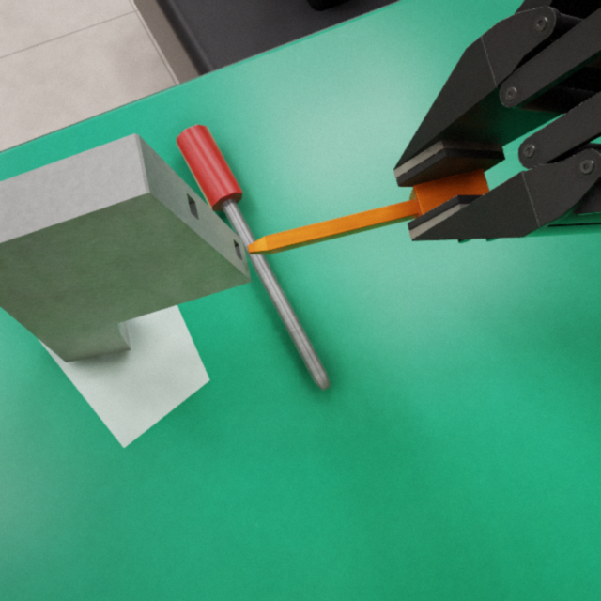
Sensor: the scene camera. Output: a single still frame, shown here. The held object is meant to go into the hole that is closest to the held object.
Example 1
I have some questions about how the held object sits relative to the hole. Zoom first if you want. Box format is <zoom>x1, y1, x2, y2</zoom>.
<zoom>190, 170, 330, 310</zoom>
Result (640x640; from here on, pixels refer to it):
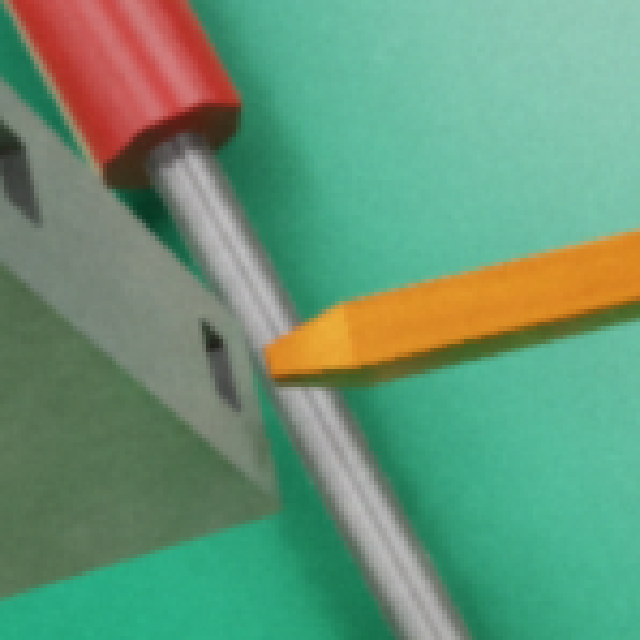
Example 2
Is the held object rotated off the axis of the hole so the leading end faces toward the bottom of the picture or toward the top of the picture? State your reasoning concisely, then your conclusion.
Leading end at (268, 366)
20 mm back along its center line: (551, 296)
If it were straight, that would be at (544, 278)
The difference has a component of 19.5 px toward the bottom of the picture
At about 14.76 px/mm, that's 19.5 / 14.76 = 1.3 mm
Its tail end leans asin(1.3 / 20) = 4° that way, so its leading end points toward the top of the picture
=> up
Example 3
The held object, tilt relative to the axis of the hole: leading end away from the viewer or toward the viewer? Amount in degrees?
8 degrees toward
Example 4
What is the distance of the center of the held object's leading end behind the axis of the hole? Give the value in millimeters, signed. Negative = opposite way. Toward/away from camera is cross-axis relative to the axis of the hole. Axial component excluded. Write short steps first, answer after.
Leading end at (268, 366), hole at (220, 366)
Gap along the axis ≈ 2.8 mm
Pushed straight in, it lands at (230, 378)
Its miss has a component of 5.6 px away from the viewer
Scale that way ≈ 3.17 px/mm
Offset = 5.6 / 3.17 = 1.8 mm
=> 1.8
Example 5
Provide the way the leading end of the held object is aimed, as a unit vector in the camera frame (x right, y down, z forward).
[-0.97, 0.24, 0.01]
